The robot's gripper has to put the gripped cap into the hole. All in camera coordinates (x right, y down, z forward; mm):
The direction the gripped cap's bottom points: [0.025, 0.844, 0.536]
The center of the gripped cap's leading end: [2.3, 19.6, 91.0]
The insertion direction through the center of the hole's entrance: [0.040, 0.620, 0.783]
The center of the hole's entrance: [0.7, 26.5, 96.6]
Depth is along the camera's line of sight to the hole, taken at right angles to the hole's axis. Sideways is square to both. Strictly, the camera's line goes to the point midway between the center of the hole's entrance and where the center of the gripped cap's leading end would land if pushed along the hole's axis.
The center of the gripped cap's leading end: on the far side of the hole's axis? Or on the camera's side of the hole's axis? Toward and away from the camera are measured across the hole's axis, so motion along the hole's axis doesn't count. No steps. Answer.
Far side
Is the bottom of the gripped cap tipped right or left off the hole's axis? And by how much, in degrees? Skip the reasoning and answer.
2° left
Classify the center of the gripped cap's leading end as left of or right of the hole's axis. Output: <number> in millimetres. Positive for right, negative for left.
+2.0
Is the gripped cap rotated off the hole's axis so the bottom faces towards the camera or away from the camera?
Towards
